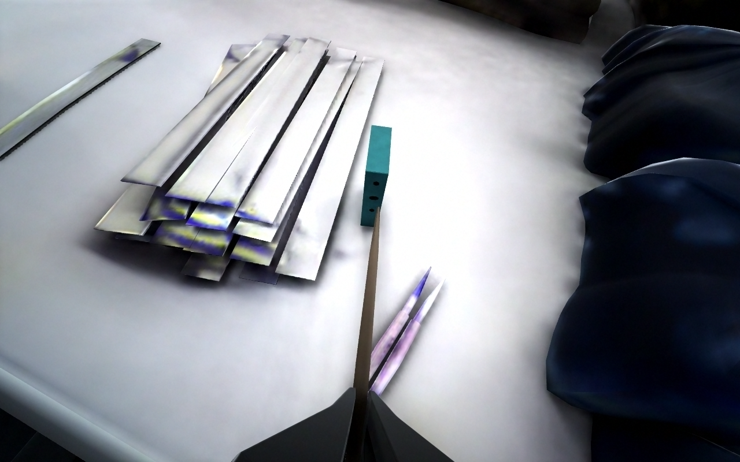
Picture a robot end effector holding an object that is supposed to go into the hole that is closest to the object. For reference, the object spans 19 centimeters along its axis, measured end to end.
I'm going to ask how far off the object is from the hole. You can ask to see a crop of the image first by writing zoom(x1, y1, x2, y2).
zoom(340, 150, 440, 250)
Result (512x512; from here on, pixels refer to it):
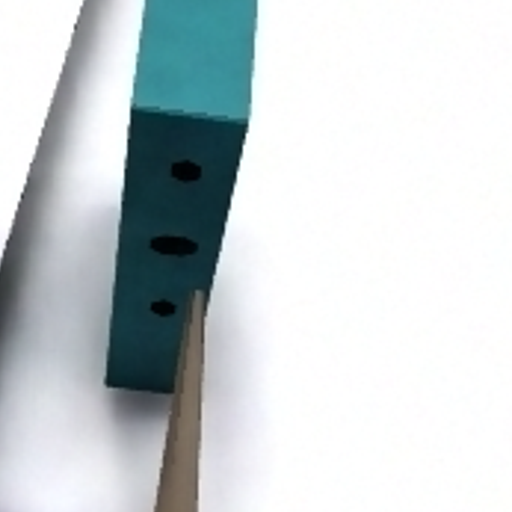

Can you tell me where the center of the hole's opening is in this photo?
(173, 245)

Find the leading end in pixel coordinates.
(197, 295)

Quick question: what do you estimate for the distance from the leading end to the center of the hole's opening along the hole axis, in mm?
10.7 mm

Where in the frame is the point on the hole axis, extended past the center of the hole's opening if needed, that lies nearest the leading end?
(167, 307)

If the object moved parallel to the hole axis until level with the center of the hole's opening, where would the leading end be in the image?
(202, 233)

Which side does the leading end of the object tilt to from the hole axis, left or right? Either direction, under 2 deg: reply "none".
none

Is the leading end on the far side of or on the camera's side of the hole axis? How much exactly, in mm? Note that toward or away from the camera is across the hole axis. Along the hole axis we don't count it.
Camera's side, 3.5 mm

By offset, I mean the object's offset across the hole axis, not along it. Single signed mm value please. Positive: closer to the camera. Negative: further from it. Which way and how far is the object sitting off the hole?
3.5

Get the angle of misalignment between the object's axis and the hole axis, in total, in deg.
1 deg

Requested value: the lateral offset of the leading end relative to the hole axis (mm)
5.3 mm
